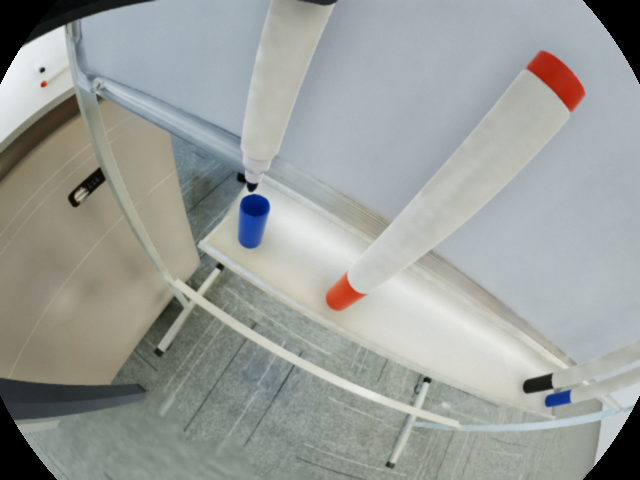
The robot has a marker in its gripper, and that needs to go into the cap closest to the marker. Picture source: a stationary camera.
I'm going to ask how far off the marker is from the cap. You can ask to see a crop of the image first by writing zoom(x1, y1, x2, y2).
zoom(190, 110, 320, 240)
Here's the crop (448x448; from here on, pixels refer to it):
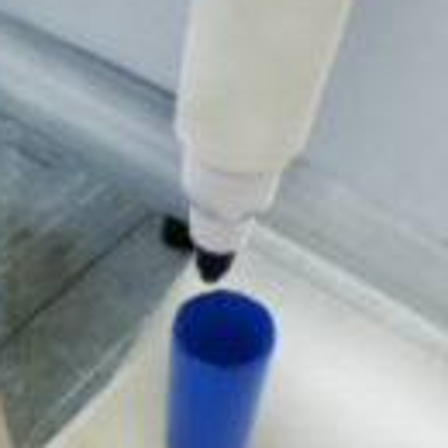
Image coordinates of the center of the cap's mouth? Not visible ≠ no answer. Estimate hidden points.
(223, 329)
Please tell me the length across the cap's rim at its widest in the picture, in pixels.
90 px
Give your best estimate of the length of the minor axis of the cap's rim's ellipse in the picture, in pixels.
72 px
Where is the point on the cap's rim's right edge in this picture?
(268, 334)
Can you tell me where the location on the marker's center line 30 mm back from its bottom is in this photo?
(262, 34)
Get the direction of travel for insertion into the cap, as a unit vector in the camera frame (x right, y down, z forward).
[-0.30, 0.49, 0.82]
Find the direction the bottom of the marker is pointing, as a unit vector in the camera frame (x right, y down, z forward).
[-0.34, 0.45, 0.83]
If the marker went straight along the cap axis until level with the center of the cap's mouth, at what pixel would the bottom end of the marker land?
(208, 292)
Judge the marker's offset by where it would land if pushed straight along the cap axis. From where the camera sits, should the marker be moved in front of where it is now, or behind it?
in front
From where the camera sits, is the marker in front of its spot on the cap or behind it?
behind
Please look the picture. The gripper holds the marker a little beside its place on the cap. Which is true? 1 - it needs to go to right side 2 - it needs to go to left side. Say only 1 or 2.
1
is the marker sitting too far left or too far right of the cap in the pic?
too far left
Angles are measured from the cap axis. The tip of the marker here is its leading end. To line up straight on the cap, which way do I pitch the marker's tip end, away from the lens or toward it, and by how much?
Toward the lens, 2.5°
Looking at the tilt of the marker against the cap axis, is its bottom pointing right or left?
Left
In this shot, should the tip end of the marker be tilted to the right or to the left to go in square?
It should be tilted to the right.
